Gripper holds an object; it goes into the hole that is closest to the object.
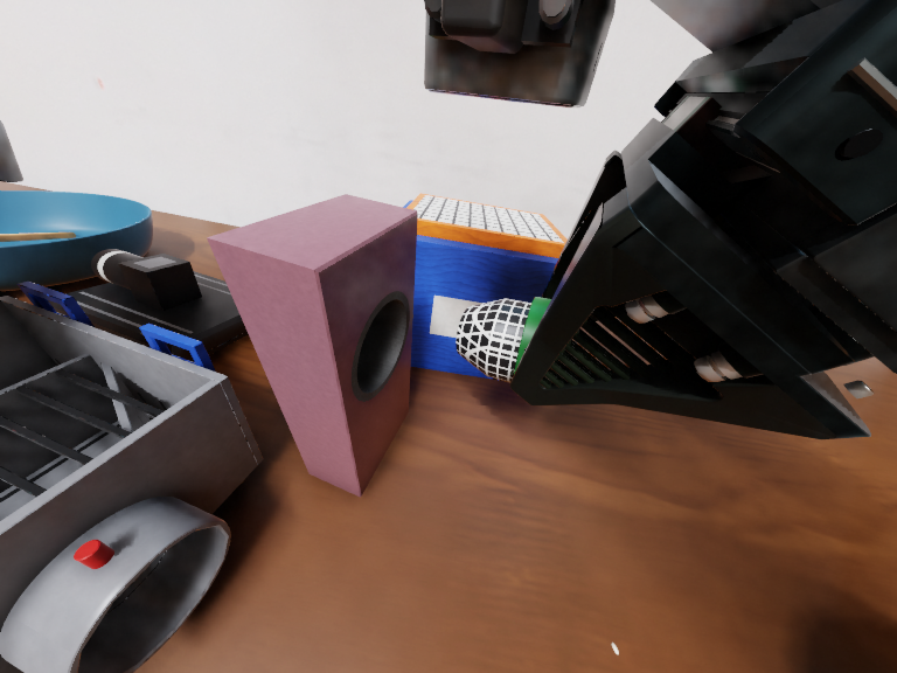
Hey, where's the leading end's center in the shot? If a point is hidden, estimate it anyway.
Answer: [465, 330]

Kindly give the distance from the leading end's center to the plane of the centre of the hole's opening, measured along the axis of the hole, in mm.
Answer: 30 mm

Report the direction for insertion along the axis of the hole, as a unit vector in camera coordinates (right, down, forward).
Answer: [-0.94, -0.30, 0.18]

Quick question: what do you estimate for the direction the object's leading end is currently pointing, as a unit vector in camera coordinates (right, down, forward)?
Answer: [-0.91, -0.22, 0.34]

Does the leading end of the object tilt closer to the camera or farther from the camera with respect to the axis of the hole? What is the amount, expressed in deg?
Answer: Farther, 9.4°

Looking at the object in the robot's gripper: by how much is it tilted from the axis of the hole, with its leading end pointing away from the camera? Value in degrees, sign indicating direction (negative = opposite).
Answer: 9.4

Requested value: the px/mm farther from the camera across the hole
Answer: 0.9

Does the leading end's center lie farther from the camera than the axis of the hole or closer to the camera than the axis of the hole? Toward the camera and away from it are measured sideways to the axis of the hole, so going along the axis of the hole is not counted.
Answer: Farther

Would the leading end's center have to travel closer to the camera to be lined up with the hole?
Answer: Yes

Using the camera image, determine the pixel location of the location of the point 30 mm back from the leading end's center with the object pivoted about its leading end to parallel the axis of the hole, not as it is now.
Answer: [523, 348]

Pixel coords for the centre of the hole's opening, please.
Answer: [385, 346]

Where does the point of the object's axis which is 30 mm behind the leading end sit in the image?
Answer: [524, 344]
